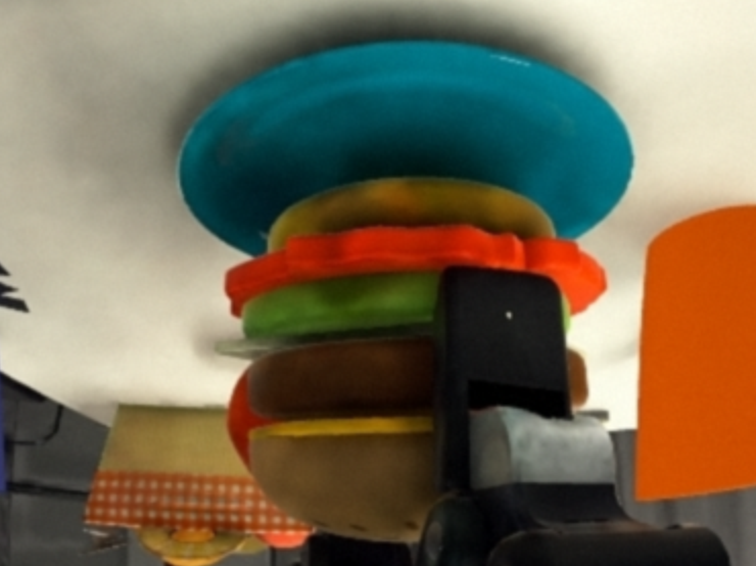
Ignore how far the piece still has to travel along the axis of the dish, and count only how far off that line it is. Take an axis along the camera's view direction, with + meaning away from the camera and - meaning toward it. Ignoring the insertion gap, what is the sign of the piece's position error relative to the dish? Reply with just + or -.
+
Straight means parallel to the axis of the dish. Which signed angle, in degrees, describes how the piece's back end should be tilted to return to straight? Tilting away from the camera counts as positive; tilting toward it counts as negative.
-4°
